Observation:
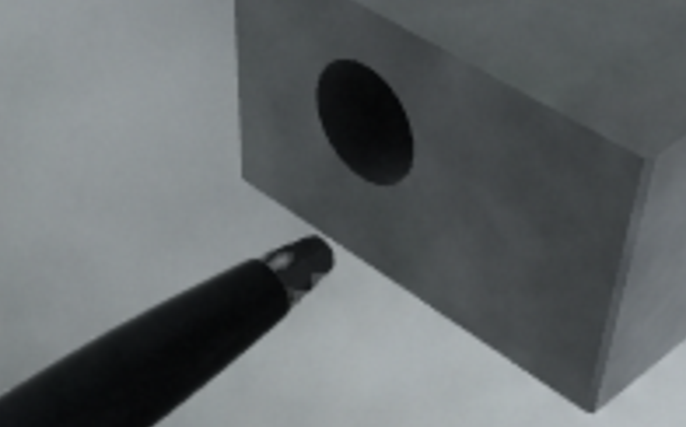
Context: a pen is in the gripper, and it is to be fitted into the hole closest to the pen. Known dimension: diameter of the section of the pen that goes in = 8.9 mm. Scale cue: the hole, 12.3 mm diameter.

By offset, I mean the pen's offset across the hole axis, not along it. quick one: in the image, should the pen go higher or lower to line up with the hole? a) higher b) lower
a
